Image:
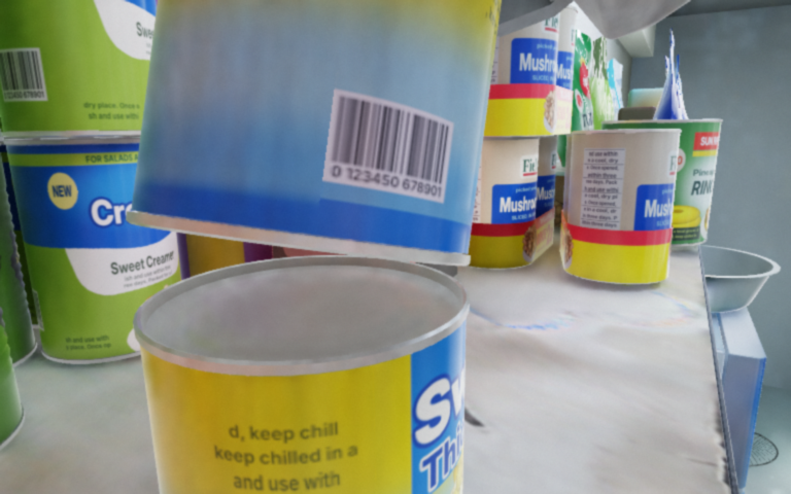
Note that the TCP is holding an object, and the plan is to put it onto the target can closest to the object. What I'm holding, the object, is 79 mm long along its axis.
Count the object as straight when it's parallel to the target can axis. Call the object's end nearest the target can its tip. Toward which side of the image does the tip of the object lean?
Left

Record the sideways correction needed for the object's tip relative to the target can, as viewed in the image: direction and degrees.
Right, 10°

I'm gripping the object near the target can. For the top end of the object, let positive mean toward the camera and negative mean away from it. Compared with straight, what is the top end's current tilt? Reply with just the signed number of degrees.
-11

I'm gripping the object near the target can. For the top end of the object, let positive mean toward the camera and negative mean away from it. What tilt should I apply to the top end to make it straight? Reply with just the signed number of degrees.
11

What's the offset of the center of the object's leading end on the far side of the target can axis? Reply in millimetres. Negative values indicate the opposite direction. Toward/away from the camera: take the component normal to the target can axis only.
0.0
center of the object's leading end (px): (307, 244)
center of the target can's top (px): (309, 293)
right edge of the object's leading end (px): (461, 263)
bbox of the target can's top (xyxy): [133, 254, 469, 364]
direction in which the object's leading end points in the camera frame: [-0.13, 0.99, 0.01]
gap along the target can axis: 11.9 mm
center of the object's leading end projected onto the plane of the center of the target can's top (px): (310, 292)
